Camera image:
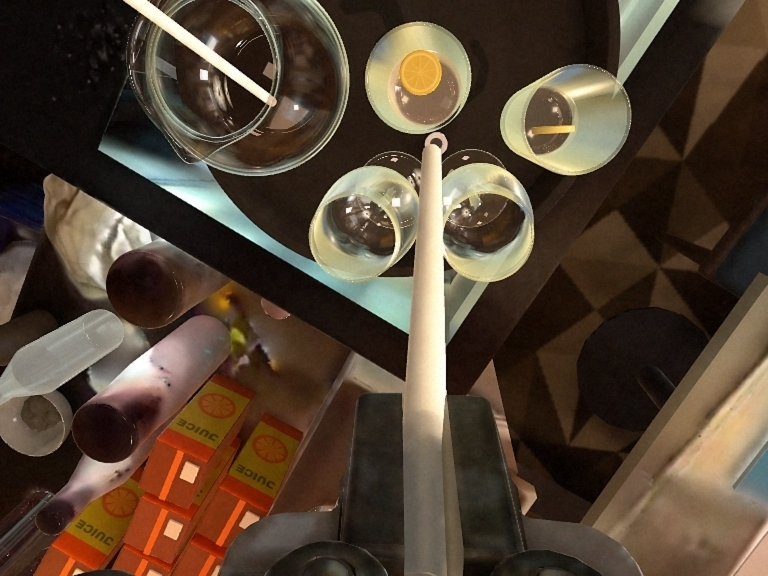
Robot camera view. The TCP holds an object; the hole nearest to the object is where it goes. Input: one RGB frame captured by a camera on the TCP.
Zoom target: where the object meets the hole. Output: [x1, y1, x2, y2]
[380, 100, 480, 200]
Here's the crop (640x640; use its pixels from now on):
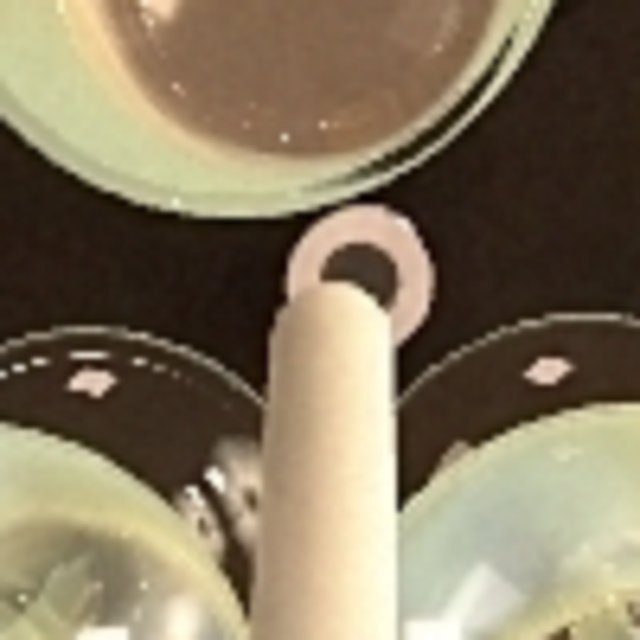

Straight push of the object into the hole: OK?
Not yet. Swing the object's rear end 14 deg toward the top of the picture, pivoting on its leading end. Move the object 1.5 mm toward the bottom of the picture. Then push it straight in.

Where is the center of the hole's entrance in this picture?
(359, 283)

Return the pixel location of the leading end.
(331, 341)

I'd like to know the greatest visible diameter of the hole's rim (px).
85 px

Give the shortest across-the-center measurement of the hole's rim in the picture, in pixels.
80 px

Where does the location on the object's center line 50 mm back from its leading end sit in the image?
(324, 602)

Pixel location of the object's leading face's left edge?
(271, 341)

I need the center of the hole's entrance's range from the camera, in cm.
46.4 cm

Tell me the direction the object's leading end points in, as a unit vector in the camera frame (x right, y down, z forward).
[0.08, -0.49, 0.87]

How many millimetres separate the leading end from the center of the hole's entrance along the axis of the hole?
Unclear when looking along the axis: about 185 to 233 mm. A side view would help.

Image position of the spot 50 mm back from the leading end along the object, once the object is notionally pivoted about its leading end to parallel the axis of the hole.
(318, 379)

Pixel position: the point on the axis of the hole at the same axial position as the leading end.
(339, 364)

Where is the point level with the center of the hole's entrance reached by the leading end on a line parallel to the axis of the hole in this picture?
(354, 269)

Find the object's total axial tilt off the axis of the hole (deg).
14 deg
